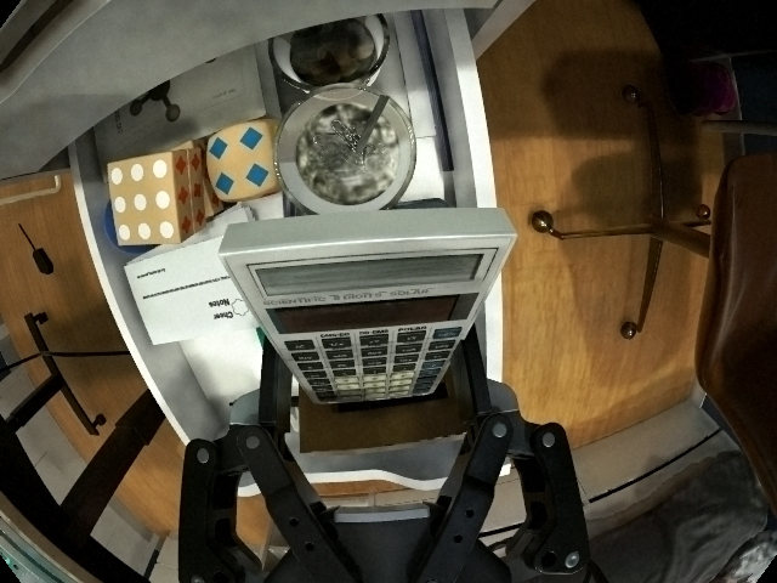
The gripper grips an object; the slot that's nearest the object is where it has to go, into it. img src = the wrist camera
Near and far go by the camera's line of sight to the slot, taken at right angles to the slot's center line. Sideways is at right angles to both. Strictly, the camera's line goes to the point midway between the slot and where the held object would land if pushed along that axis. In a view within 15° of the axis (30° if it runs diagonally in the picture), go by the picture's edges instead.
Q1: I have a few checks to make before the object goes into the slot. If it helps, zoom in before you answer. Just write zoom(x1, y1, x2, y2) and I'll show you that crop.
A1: zoom(210, 130, 580, 500)
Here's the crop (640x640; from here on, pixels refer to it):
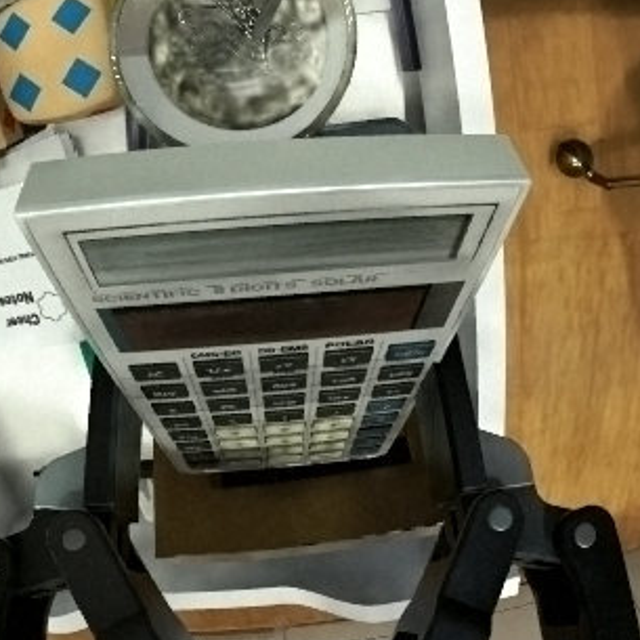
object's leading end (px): (281, 452)
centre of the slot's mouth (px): (309, 457)
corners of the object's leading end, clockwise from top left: (183, 444), (376, 427), (381, 456), (184, 474)
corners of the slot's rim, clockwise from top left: (207, 449), (408, 420), (416, 461), (209, 490)
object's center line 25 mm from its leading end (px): (280, 430)
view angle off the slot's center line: 17°
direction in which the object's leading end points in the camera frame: [-0.03, 0.55, 0.83]
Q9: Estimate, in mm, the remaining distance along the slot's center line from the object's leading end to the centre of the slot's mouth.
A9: Hard to tell from this far: about 2 to 24 mm. A closer look would help.
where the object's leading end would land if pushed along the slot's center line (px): (286, 459)
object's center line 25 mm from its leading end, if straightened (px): (267, 430)
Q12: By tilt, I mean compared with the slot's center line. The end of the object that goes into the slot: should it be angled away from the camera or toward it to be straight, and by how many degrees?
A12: Toward the camera, 4°
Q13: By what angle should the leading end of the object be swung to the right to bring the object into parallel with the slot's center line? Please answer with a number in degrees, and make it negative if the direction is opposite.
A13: 8
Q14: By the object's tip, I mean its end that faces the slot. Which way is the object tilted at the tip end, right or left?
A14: Left
